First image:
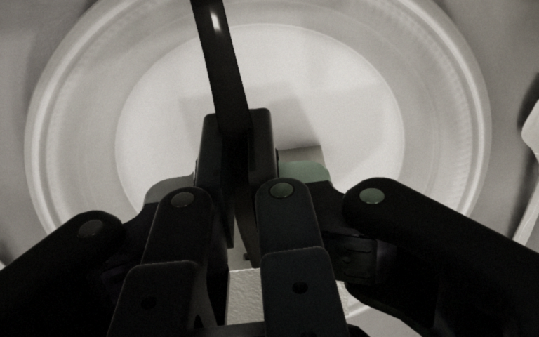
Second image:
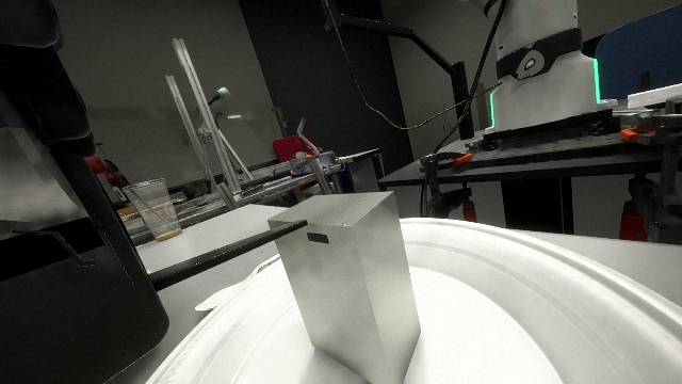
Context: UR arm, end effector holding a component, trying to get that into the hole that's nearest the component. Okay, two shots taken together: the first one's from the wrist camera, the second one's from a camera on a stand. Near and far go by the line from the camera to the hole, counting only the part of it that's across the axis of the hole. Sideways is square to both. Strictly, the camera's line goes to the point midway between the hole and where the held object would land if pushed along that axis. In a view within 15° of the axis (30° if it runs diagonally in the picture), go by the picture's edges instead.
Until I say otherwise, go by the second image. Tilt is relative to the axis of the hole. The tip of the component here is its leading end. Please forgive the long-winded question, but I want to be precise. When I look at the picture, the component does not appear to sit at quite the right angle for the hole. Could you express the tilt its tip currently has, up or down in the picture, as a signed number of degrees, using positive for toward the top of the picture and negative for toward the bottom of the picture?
-8°
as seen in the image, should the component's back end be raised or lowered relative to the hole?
it should be lowered.
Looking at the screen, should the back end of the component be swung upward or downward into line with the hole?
downward
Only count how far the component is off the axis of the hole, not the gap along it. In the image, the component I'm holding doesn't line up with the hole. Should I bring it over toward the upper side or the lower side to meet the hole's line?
lower
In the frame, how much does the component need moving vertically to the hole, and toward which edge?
8.2 mm, toward the bottom edge
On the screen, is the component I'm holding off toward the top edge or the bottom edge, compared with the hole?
top
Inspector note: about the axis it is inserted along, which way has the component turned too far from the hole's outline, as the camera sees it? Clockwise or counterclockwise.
counterclockwise
